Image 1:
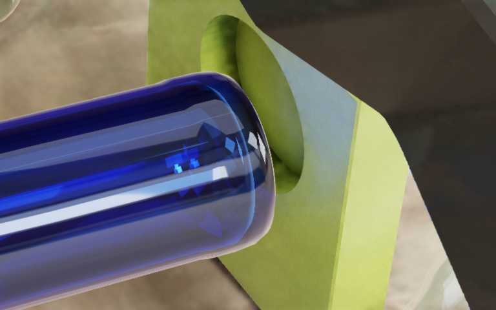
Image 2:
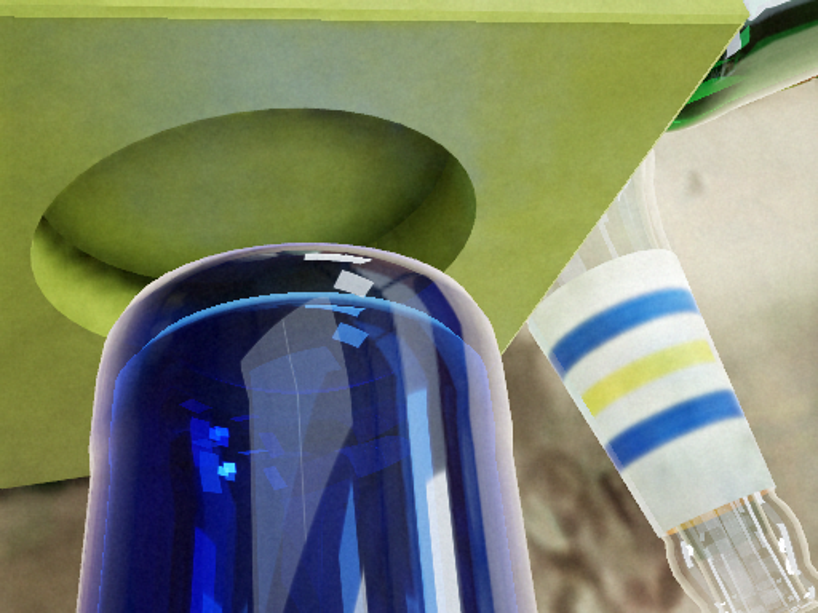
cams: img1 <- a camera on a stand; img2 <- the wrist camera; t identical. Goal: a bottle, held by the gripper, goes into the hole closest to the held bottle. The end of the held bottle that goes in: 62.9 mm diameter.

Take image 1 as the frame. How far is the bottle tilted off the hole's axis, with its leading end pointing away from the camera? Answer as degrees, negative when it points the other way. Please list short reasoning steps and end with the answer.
If it were straight, the bottle would be seen about 65° from end-on
It's seen about 70° from end-on
Its tail end leans 70 - 65 = 5° away from the camera, so its leading end points toward the camera
Answer: -5
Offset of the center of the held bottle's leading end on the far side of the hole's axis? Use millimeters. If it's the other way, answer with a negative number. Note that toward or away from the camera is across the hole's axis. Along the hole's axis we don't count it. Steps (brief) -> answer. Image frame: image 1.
Image 1: leading end at [244, 153], hole at [250, 105]
Image 2: leading end at [304, 329], hole at [267, 256]
Let g be the gap along the axis, d the offset away from image 1's camera, and s the offset downward in image 1
s ≈ 14.6 mm
In image 1 it looks 7.9 mm out along the axis: 0.9 g + 0.44 d - 0.01 s = 7.9
In image 2 it looks 3.8 mm across the axis (right is positive): -0.77 d + 0.64 s = 3.8
Solving: g = 5.4 mm, d = 7.2 mm
Answer: 7.2
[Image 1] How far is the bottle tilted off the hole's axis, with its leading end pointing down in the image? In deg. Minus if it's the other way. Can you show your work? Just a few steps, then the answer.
Leading end at [244, 153]
50 mm back along its center line: [109, 189]
If it were straight, that would be at [118, 204]
The difference has a component of 17.4 px up in the image
At about 2.99 px/mm, that's 17.4 / 2.99 = 5.8 mm
Its tail end leans asin(5.8 / 50) = 7° that way, so its leading end points down in the image
Answer: 7
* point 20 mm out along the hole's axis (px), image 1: [200, 124]
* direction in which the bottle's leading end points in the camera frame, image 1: [0.91, -0.24, 0.34]
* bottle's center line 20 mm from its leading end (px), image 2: [307, 444]
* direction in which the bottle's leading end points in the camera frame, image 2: [-0.09, -0.87, 0.48]
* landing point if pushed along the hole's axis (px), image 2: [298, 300]
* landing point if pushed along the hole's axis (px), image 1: [257, 147]
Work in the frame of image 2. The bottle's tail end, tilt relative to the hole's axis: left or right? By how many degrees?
left, 8°
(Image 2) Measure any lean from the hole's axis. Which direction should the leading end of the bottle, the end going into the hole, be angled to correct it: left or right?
left
